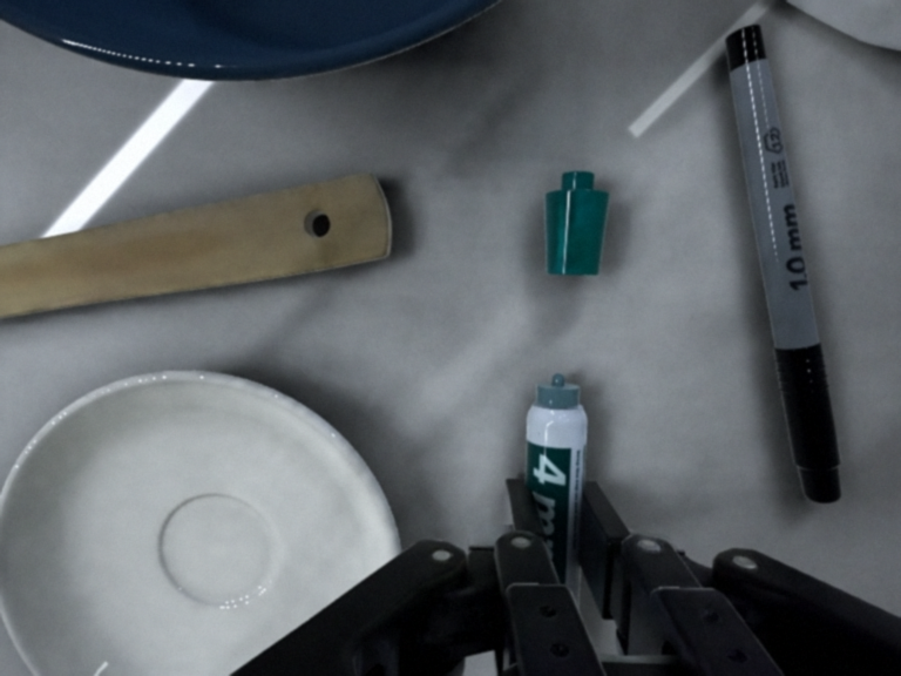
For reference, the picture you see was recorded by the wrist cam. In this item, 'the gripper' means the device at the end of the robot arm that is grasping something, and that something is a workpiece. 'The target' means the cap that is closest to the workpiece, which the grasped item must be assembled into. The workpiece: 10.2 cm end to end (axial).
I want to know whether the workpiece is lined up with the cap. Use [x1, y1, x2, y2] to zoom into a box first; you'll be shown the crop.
[430, 240, 740, 550]
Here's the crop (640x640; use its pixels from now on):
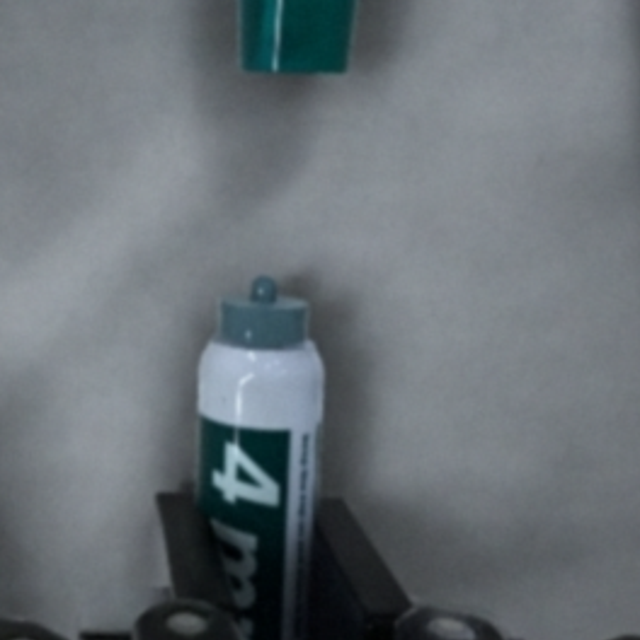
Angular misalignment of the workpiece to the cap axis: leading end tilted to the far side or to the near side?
Far side
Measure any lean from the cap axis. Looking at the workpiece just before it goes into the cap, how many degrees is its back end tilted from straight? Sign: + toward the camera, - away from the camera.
+3°
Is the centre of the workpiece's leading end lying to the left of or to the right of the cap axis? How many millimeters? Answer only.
Left, 2.4 mm
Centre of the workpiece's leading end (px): (264, 275)
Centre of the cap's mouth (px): (293, 72)
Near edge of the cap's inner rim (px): (293, 72)
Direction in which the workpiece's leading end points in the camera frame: [0.02, -1.00, -0.08]
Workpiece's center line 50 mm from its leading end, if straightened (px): (247, 605)
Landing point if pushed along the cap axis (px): (275, 72)
